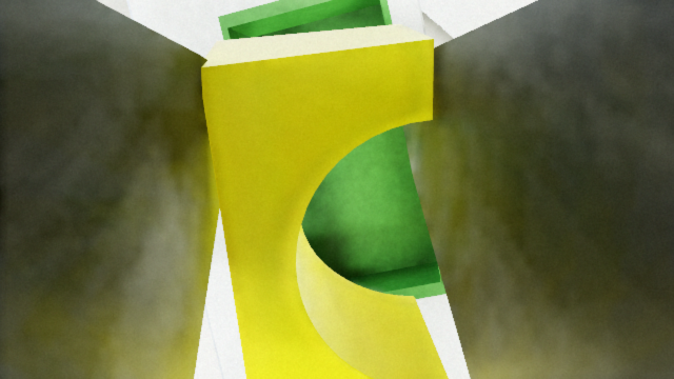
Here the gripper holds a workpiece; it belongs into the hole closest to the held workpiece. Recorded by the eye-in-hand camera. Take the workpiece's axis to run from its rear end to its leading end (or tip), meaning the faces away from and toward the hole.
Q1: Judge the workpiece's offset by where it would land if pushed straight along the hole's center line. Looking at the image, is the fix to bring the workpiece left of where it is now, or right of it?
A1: The fix is to bring it left.

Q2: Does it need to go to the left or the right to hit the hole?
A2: left

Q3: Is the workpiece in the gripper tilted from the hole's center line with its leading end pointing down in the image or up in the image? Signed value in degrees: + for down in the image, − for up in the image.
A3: -9.3

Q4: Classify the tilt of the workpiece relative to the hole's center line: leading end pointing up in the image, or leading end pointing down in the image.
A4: up

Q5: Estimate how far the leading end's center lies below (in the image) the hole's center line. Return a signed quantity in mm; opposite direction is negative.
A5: 7

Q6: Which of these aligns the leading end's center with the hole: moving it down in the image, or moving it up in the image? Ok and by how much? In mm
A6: up, 7 mm

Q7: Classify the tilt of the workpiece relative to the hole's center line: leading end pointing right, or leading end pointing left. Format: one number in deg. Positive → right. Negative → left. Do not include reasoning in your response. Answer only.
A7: -11.6

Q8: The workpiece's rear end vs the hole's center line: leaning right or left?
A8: right

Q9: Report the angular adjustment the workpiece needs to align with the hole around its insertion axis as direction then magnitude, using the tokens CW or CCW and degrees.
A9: CCW 8.5
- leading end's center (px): (325, 203)
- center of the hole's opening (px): (334, 154)
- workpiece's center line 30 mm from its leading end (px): (333, 268)
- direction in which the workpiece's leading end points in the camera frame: [-0.06, -0.28, 0.96]
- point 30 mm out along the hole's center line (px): (308, 167)

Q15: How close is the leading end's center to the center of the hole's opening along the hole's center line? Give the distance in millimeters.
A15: Unclear when looking along the axis: probably 22 to 37 mm. A look from the side would help.
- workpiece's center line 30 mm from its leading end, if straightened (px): (289, 234)
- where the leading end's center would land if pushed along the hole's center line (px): (343, 187)
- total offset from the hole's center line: 7 mm
